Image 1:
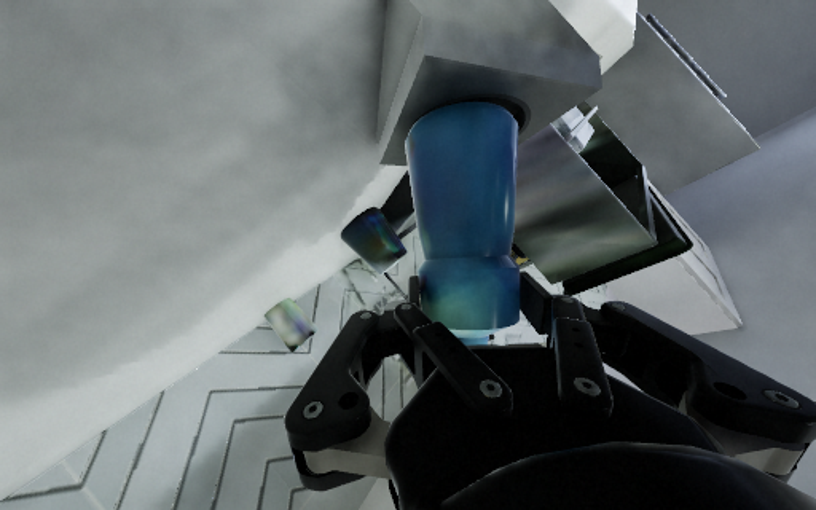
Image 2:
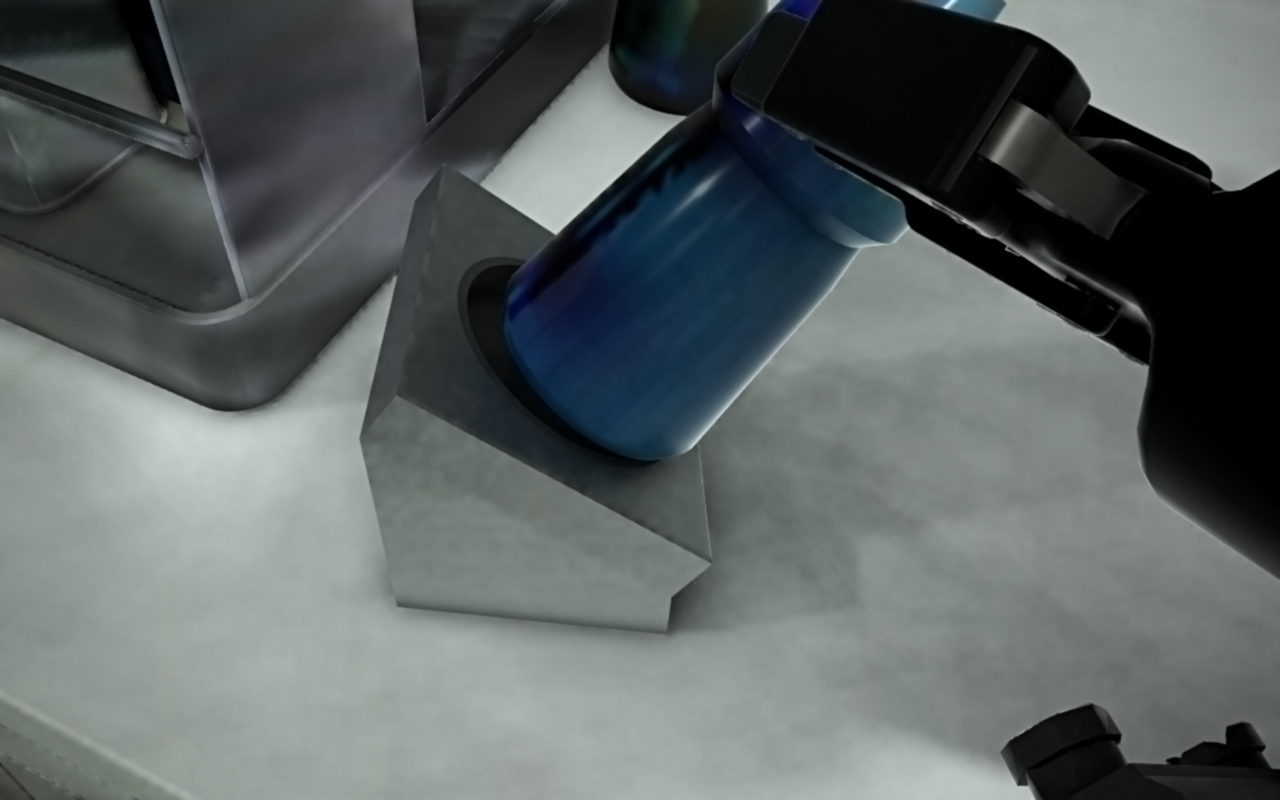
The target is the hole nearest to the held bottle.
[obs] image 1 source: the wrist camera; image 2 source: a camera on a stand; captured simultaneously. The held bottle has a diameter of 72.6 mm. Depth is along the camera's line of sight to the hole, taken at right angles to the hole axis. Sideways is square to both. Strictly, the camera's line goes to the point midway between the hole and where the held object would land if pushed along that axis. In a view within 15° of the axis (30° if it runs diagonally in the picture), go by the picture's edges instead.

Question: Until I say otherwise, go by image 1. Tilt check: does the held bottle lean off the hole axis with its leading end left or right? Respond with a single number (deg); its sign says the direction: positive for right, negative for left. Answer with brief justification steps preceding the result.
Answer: Leading end at (458, 133)
50 mm back along its center line: (462, 208)
If it were straight, that would be at (463, 207)
The difference has a component of 0.7 px left
At about 1.56 px/mm, that's 0.7 / 1.56 = 0.4 mm
Its tail end leans asin(0.4 / 50) = 0° that way
Final answer: 0
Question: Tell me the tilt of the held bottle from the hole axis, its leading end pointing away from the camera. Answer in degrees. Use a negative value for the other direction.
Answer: 0
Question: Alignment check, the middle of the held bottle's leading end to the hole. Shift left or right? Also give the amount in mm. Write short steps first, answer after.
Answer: Leading end at (458, 133), hole at (466, 133)
Gap along the axis ≈ 2.1 mm
Pushed straight in, it lands at (458, 130)
Its miss has a component of 7.9 px left
Scale that way ≈ 1.54 px/mm
Offset = 7.9 / 1.54 = 5.1 mm
Final answer: 5.1 mm right
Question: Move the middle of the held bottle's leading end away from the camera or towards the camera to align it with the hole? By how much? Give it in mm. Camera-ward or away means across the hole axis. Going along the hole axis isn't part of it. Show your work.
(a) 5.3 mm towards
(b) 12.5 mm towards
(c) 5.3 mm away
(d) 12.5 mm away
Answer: Image 1: leading end at (458, 133), hole at (466, 133)
Image 2: leading end at (595, 369), hole at (572, 358)
Let g be the gap along the axis, d the offset away from image 1's camera, and s the offset to the right in image 1
s ≈ -5.1 mm
In image 1 it looks -0.5 mm out along the axis: 0.89 g + 0.45 d + 0.01 s = -0.5
In image 2 it looks 7.3 mm across the axis (right is positive): -0.82 d - 0.58 s = 7.3
Solving: g = 2.2 mm, d = -5.3 mm
Final answer: c
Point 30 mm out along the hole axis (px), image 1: (469, 176)
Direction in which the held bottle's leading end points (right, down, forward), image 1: [-0.05, -1.00, 0.03]
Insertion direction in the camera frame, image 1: [-0.06, -1.00, 0.04]
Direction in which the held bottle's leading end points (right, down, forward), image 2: [-0.63, 0.61, 0.47]
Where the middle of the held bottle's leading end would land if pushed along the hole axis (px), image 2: (591, 373)
